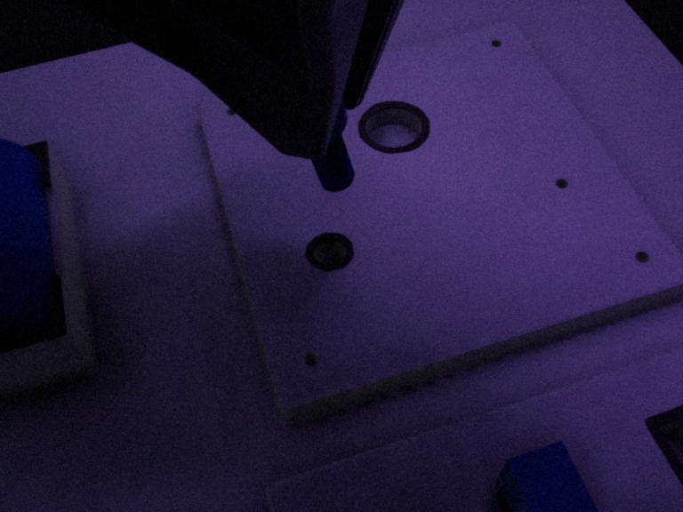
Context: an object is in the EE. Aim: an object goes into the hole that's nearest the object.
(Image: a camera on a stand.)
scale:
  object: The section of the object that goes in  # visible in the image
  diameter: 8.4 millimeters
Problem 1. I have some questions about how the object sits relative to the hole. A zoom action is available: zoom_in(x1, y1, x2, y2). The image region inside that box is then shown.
zoom_in(240, 110, 450, 320)
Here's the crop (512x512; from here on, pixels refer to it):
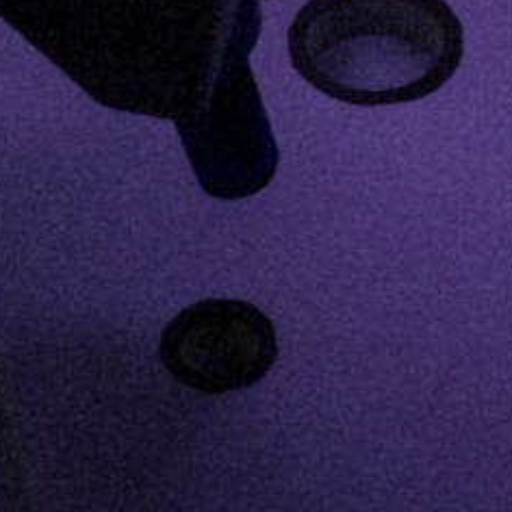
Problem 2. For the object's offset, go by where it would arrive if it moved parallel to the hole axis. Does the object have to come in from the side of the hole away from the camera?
Yes
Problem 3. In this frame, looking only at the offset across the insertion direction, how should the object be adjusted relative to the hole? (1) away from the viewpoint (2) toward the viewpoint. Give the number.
2
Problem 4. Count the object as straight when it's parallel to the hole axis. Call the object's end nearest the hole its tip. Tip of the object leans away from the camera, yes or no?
Yes
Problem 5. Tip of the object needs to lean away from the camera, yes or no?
No
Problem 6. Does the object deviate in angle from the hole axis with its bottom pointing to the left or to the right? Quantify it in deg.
9 degrees right
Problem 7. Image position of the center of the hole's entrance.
(218, 344)
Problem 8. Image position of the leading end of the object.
(238, 166)
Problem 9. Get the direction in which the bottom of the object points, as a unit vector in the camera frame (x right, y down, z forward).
[0.20, 0.47, 0.86]
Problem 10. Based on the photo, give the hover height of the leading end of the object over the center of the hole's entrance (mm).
29
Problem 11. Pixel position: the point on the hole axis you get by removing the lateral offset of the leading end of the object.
(200, 177)
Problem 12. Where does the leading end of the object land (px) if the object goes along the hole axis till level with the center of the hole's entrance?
(251, 333)
